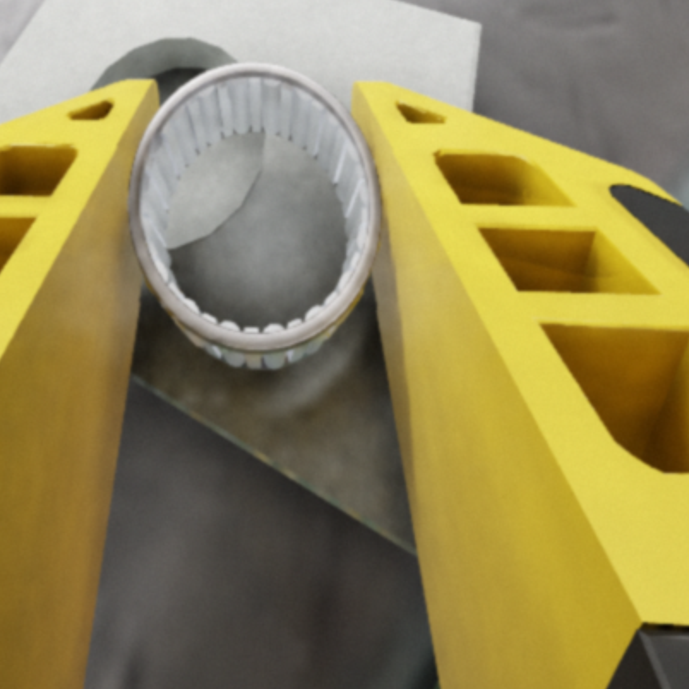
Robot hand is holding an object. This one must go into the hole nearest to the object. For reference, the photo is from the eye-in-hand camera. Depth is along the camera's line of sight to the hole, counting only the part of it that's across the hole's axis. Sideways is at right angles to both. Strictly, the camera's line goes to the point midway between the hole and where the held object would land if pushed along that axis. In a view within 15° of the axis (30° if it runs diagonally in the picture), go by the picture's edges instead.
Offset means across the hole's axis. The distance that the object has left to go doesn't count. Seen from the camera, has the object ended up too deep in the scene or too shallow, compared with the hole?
Too shallow
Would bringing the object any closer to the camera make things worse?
Yes
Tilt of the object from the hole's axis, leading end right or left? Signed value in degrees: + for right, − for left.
-4
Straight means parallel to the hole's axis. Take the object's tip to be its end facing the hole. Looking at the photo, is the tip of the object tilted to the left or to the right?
To the left.
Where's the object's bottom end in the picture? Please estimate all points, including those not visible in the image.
(256, 230)
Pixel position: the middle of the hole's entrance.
(167, 129)
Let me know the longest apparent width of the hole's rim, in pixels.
216 px
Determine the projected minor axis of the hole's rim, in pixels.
188 px
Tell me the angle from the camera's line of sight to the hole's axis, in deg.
23 deg
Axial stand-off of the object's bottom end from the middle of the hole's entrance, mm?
4.6 mm
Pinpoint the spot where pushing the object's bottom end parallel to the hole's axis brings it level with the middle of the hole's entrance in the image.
(258, 237)
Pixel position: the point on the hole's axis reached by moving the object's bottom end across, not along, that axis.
(162, 120)
